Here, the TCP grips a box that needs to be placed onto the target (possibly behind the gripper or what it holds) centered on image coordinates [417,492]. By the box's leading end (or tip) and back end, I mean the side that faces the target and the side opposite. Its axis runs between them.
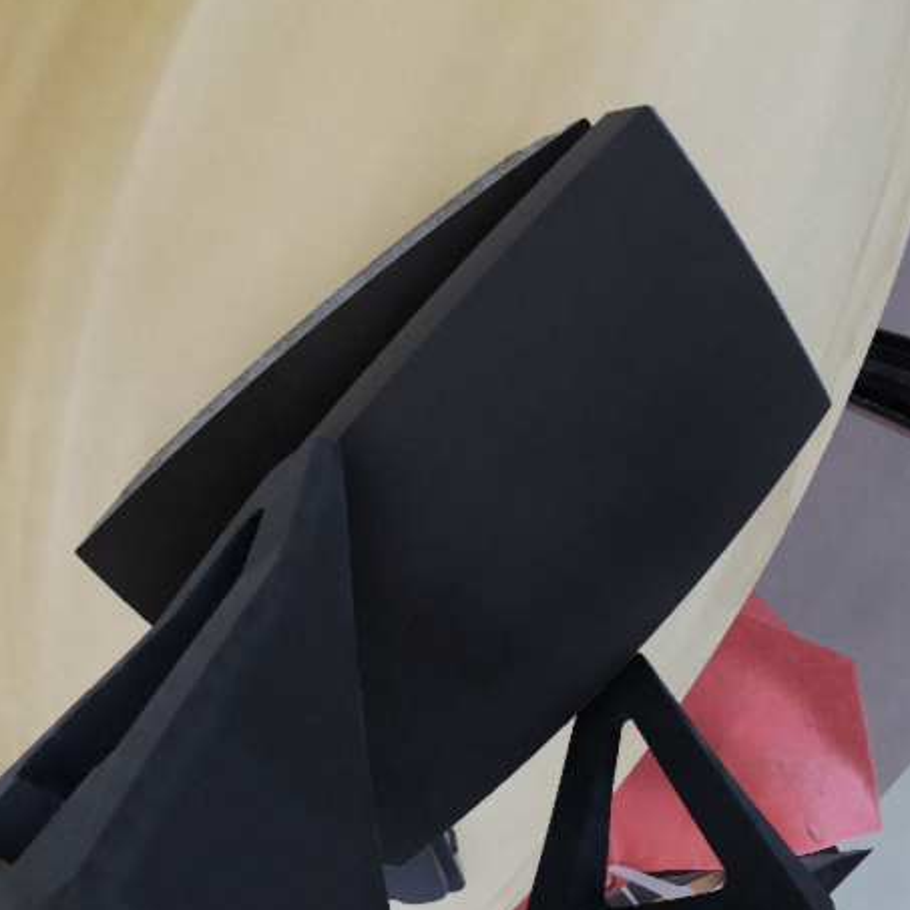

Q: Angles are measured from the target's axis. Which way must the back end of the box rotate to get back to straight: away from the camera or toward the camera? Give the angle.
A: Toward the camera, 3°
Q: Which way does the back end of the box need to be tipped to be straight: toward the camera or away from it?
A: The back end needs to be tipped toward the camera.
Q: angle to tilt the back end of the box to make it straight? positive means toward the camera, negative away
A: +3°
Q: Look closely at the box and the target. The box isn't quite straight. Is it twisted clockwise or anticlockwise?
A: anticlockwise
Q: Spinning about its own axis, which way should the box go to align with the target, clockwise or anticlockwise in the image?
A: It should go clockwise.
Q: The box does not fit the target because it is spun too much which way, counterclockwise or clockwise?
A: counterclockwise
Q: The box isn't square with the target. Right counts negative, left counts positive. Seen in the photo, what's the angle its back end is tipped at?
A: -11°
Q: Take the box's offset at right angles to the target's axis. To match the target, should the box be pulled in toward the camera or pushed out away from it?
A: Pulled in
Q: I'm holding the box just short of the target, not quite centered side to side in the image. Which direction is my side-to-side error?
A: Rightward.
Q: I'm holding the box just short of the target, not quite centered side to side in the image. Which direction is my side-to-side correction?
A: Leftward.
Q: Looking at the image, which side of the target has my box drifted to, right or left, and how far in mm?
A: Right, 8 mm
